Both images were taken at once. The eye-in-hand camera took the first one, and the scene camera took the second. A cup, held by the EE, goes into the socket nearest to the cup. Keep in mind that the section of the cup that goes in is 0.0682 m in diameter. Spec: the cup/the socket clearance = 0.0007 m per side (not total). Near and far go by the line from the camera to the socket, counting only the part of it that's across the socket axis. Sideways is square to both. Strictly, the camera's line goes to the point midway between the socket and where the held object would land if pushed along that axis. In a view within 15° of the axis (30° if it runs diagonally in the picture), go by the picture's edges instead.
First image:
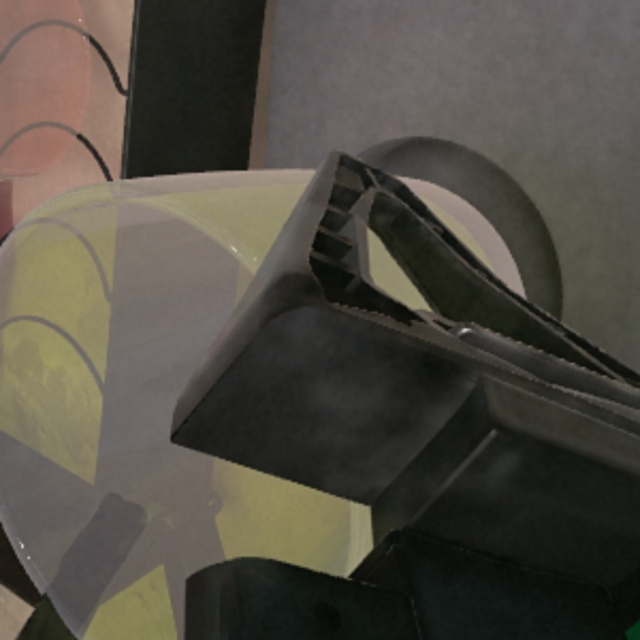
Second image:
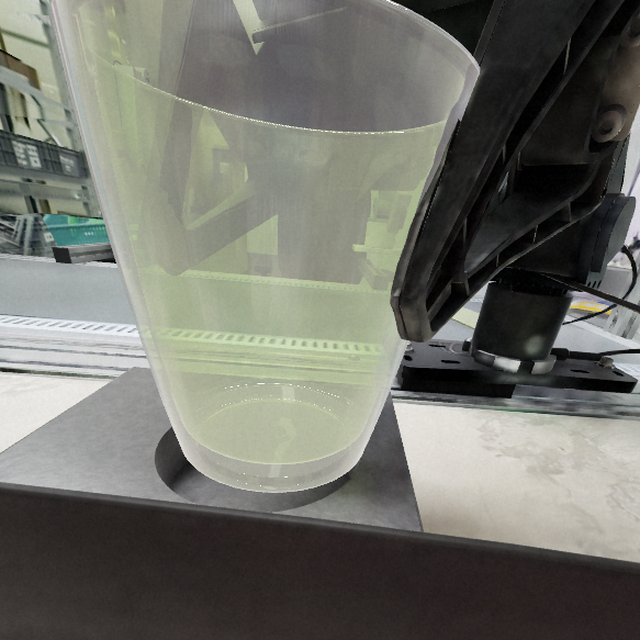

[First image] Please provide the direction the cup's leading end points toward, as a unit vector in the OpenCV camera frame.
[0.54, -0.12, 0.84]
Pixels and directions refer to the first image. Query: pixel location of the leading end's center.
(408, 302)
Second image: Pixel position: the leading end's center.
(276, 436)
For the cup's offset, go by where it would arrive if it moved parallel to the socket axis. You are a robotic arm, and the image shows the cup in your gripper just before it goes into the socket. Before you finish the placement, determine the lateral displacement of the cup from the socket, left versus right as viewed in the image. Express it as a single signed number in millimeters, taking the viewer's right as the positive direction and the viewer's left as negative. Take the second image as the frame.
+5 mm
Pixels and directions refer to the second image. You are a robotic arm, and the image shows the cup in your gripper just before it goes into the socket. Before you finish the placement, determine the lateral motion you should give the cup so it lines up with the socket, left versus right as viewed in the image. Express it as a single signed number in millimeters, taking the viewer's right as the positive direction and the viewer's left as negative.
-5 mm
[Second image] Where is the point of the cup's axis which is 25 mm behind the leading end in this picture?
(278, 368)
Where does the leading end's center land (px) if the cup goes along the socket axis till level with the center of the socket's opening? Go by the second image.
(276, 445)
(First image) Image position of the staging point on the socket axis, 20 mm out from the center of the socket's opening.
(381, 298)
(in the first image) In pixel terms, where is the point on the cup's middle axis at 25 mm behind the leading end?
(354, 331)
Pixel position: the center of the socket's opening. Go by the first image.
(421, 280)
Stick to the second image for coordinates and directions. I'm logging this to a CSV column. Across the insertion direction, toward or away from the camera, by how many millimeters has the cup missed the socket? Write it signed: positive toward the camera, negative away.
2
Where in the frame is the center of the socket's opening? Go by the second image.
(263, 442)
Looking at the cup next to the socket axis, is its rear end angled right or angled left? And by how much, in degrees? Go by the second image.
right, 1°
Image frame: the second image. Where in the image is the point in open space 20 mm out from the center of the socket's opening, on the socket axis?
(262, 390)
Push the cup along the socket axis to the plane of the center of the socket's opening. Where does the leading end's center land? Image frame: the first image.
(415, 298)
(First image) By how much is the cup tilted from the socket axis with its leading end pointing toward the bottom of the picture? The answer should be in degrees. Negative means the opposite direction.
-1
